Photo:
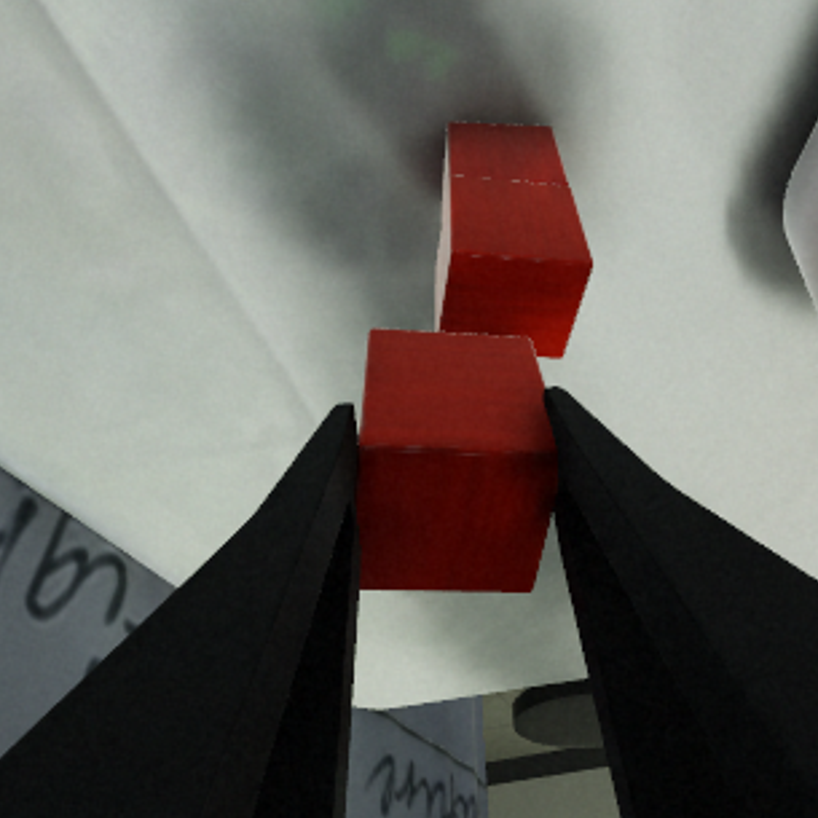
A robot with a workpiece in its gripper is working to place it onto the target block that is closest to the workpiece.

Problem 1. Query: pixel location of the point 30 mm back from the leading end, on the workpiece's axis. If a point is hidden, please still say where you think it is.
[452, 521]
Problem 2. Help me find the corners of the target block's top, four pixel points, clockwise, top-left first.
[451, 250], [596, 263], [563, 361], [434, 352]
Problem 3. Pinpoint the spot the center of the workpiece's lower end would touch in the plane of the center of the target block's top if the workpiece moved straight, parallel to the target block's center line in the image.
[441, 314]
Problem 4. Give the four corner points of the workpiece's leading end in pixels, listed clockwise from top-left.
[368, 325], [532, 335], [507, 458], [358, 452]
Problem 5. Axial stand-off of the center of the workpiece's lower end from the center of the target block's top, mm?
22.8 mm
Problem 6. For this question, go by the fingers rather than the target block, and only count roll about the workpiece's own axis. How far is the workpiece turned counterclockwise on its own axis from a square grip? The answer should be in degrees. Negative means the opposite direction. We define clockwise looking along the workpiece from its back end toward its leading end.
-9
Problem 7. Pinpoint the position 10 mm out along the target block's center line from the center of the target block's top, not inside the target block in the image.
[515, 343]
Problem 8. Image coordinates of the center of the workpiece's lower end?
[442, 396]
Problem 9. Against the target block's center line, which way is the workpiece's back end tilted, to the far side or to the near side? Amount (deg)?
near side, 12°
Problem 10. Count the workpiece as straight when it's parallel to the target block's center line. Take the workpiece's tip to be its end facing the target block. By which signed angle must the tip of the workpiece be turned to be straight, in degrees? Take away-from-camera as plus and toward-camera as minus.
-12°
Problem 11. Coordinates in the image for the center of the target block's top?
[511, 310]
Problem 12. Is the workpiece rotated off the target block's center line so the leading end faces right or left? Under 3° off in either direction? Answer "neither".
left
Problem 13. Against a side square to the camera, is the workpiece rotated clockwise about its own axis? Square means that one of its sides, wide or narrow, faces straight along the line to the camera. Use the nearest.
yes
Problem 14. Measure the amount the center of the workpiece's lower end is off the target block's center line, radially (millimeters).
16.0 mm
